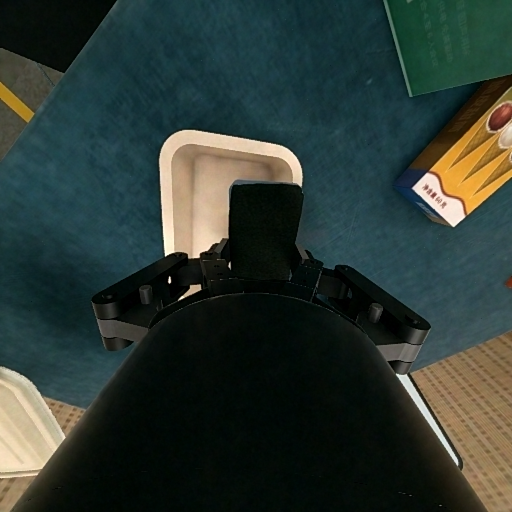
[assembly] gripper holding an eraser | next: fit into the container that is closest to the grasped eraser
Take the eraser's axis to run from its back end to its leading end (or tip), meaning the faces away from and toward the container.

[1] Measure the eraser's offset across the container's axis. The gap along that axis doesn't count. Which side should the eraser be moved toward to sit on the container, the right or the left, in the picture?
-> left
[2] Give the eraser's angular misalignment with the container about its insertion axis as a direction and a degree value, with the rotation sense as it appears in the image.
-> anticlockwise 6 deg
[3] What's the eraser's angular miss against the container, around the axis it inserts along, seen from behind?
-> 6 degrees counterclockwise
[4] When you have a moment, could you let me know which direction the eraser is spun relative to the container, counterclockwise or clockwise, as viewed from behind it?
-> Counterclockwise
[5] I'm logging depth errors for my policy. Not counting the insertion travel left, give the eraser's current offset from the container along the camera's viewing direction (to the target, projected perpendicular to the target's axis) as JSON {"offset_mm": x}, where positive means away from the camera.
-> {"offset_mm": -1.8}
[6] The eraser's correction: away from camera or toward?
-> Away from the camera.
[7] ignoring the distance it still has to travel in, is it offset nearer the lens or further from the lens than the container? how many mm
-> nearer the lens, 1.8 mm
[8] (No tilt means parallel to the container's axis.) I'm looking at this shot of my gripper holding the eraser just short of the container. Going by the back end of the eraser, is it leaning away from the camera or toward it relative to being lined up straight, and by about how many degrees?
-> Away from the camera, 5°
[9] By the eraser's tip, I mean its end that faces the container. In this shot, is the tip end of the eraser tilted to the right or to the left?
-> It's tilted to the right.
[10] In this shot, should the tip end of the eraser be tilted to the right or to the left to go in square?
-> It should be tilted to the left.
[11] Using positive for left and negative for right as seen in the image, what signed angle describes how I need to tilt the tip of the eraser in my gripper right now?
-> 8°
